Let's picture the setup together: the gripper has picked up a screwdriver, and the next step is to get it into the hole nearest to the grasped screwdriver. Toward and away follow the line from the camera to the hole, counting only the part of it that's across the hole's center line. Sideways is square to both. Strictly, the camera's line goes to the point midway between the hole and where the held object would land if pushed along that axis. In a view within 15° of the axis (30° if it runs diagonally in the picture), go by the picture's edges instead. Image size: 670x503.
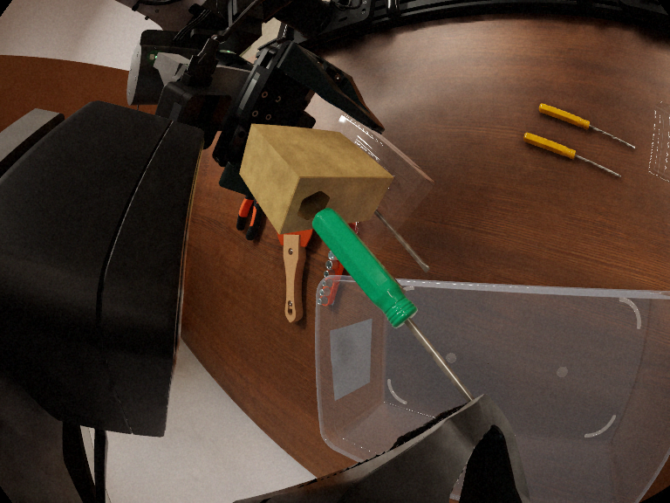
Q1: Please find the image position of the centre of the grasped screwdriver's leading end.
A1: (321, 215)
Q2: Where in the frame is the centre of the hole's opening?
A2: (313, 206)
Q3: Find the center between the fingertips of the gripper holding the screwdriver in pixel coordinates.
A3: (489, 412)
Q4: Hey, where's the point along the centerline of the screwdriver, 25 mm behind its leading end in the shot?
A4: (358, 260)
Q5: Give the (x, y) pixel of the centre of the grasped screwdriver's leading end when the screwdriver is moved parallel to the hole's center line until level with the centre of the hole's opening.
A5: (312, 204)
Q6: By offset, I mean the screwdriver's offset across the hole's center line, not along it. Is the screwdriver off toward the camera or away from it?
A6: toward
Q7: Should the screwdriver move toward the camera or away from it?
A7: away
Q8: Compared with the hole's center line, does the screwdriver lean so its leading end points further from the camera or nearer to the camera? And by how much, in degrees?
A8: Nearer, 1°
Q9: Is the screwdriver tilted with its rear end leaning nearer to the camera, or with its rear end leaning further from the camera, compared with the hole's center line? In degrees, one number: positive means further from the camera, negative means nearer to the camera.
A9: +1
